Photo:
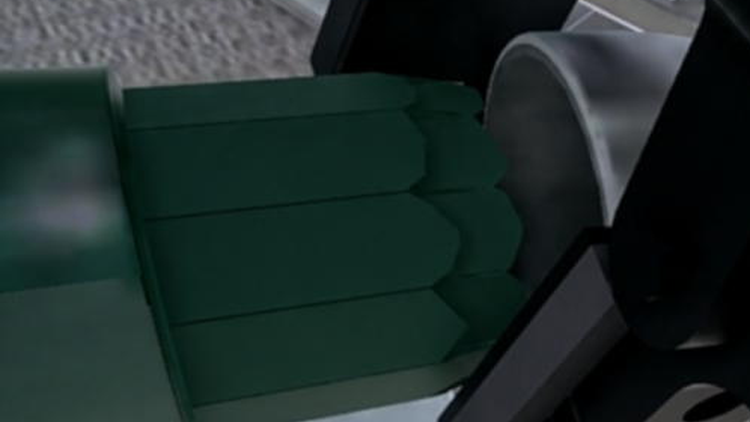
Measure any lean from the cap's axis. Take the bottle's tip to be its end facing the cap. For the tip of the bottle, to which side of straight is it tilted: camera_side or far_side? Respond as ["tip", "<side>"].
["tip", "camera_side"]
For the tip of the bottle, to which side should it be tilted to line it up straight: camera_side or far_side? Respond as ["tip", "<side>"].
["tip", "far_side"]
